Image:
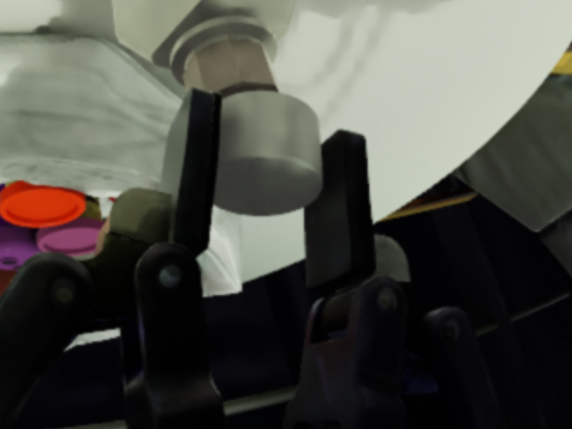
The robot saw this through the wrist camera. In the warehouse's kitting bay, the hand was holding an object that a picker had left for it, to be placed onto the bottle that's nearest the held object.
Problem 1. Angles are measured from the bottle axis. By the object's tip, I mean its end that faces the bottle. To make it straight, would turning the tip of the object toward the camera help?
Yes

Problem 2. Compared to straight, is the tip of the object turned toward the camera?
No

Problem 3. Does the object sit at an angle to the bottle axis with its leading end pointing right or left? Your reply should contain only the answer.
right

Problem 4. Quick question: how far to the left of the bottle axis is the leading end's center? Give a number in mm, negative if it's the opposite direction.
-4.1

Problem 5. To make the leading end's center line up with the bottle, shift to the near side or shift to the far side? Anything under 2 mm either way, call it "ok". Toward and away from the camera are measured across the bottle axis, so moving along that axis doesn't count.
ok

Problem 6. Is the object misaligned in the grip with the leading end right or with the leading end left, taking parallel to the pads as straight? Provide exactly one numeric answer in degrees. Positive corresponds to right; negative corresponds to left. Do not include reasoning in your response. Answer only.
-0.2

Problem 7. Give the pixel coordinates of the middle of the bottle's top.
(239, 111)

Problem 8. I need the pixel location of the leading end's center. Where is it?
(260, 129)

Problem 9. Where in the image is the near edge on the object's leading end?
(252, 90)

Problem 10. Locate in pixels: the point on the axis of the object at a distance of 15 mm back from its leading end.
(260, 179)

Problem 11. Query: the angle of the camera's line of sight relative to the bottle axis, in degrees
58.0°

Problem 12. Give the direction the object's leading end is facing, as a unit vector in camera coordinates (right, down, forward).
[-0.01, -0.83, 0.56]

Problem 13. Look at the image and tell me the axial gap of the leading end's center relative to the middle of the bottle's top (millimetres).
6.3 mm

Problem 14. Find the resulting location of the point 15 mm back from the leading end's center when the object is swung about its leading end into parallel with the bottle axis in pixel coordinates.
(276, 180)

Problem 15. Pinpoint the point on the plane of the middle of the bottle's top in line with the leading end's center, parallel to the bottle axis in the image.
(254, 109)

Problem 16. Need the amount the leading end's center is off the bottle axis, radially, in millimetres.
4.3 mm
